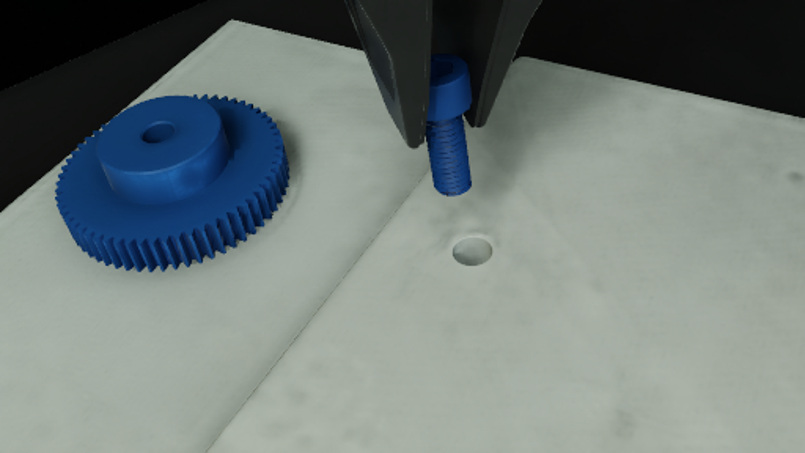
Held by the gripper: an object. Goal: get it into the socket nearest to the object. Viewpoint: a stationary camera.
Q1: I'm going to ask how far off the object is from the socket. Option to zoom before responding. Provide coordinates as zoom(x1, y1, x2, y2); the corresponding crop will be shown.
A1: zoom(320, 30, 580, 290)
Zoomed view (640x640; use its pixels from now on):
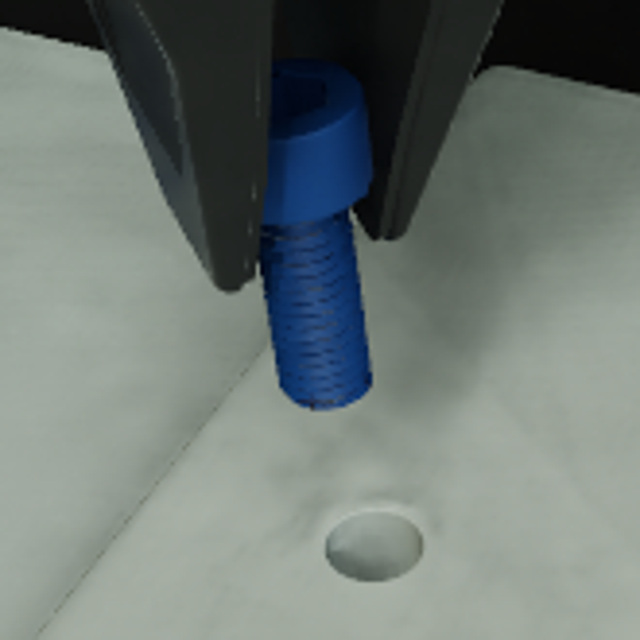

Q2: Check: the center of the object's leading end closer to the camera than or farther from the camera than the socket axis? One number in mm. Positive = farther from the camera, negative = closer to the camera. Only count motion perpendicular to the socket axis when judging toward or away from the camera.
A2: 2.1

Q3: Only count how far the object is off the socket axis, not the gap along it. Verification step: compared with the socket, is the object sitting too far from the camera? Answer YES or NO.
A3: YES

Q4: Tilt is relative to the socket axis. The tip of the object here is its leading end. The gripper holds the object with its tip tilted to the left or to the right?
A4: The tip is tilted to the right.

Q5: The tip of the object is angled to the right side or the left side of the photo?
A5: It is angled to the right side.

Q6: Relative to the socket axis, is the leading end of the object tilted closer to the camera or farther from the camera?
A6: closer

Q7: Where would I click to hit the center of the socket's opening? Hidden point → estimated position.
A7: (374,544)

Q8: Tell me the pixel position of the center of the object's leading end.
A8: (326,382)

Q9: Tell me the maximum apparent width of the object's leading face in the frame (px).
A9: 94

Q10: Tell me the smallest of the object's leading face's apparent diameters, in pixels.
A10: 56

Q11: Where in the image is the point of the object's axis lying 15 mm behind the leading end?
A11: (304,239)

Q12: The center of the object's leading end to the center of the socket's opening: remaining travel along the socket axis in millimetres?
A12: 18.6 mm

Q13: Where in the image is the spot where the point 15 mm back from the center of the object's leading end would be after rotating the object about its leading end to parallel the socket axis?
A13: (314,246)

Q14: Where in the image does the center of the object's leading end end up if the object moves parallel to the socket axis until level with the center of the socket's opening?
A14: (339,531)

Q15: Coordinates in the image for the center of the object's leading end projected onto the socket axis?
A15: (363,395)
